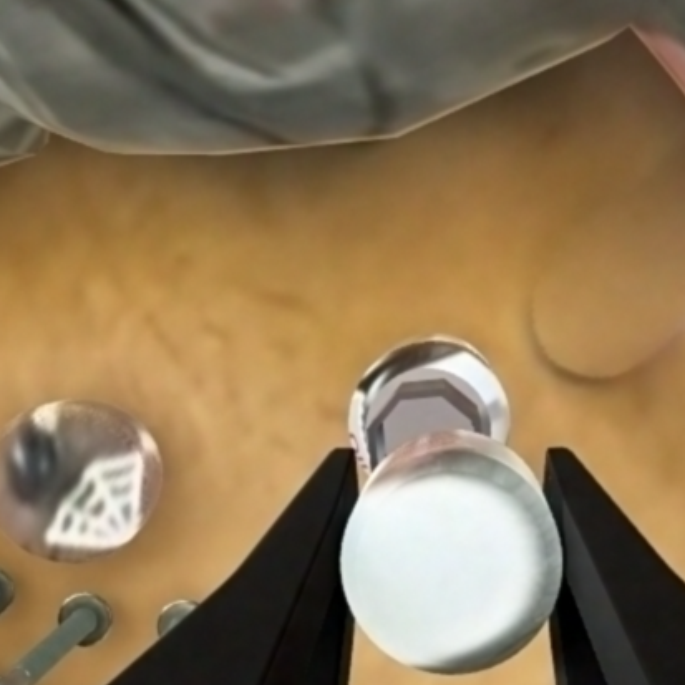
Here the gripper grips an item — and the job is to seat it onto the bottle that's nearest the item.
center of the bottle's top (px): (425, 447)
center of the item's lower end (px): (452, 525)
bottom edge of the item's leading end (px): (452, 623)
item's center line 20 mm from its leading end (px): (451, 566)
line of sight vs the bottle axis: 11°
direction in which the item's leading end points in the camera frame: [0.02, 0.04, 1.00]

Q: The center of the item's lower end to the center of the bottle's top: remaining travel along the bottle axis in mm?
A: Can't tell exactly from nearly end-on: about 19 to 34 mm. A look from the side would settle it.
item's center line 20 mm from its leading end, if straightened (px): (453, 576)
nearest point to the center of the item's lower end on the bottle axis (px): (419, 487)
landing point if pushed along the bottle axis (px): (451, 477)

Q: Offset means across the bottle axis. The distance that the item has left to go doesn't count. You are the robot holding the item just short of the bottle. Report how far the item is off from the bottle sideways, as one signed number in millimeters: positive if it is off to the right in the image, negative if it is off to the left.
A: +4.6 mm

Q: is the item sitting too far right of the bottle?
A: yes

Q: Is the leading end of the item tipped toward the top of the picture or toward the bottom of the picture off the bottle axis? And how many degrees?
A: down, 4°

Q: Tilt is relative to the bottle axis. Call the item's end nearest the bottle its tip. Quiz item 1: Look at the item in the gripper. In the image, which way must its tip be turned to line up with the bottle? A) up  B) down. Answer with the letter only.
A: A

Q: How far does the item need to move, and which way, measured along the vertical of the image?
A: 5.4 mm toward the top

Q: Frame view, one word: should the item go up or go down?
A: up

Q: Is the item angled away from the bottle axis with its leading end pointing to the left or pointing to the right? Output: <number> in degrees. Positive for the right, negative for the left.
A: 1
